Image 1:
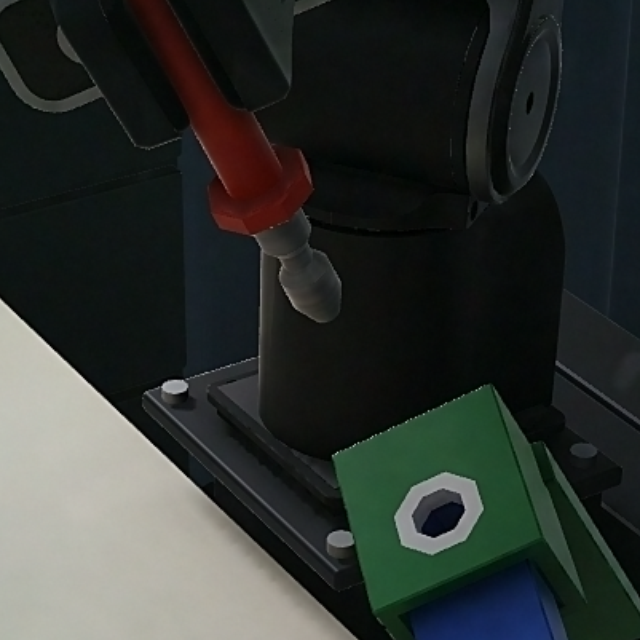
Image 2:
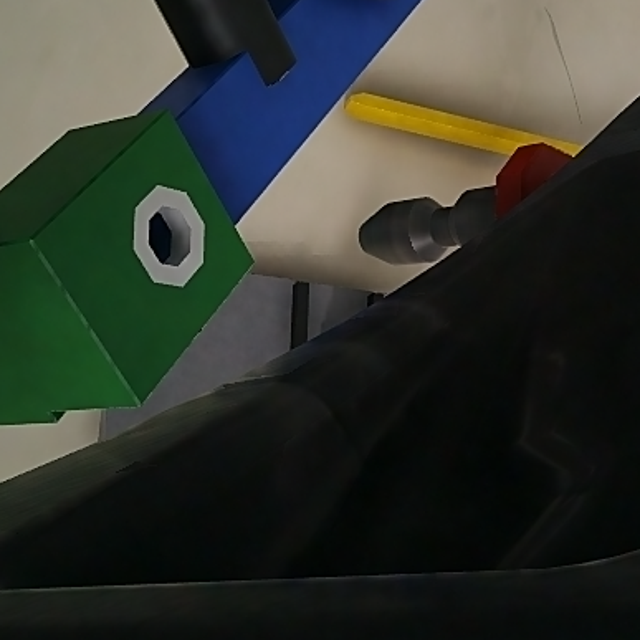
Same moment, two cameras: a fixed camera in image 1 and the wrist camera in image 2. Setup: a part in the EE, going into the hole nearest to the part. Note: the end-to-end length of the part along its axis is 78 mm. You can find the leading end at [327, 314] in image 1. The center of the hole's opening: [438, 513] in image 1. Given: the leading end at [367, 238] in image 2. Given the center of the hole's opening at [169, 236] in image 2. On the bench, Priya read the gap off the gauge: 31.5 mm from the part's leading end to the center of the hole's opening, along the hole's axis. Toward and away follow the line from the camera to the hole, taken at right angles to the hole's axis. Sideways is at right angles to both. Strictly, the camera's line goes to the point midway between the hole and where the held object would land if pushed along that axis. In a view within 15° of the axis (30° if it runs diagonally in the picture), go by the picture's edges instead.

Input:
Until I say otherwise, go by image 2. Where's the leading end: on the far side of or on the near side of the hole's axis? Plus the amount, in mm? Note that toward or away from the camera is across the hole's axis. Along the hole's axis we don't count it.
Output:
near side, 7 mm
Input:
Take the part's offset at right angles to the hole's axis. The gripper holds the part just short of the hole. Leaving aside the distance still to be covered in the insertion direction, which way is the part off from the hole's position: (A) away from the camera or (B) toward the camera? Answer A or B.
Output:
B
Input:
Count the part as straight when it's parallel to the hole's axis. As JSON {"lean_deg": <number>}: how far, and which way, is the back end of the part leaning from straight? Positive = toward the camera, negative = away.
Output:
{"lean_deg": 6}
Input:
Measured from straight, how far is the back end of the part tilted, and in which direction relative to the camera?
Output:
6°, toward the camera
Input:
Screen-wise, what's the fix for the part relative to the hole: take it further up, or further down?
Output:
Take it further up on the screen.
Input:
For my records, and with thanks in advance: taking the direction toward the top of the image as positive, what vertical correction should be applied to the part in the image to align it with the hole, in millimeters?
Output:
+3 mm
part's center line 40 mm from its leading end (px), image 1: [183, 48]
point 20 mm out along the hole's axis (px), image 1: [373, 422]
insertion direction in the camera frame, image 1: [0.41, 0.58, 0.71]
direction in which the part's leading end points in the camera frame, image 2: [-0.80, 0.13, 0.59]
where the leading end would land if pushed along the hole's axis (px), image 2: [127, 269]
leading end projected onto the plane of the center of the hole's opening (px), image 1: [433, 463]
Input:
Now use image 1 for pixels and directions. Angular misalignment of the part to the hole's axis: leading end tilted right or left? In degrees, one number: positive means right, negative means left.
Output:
-5
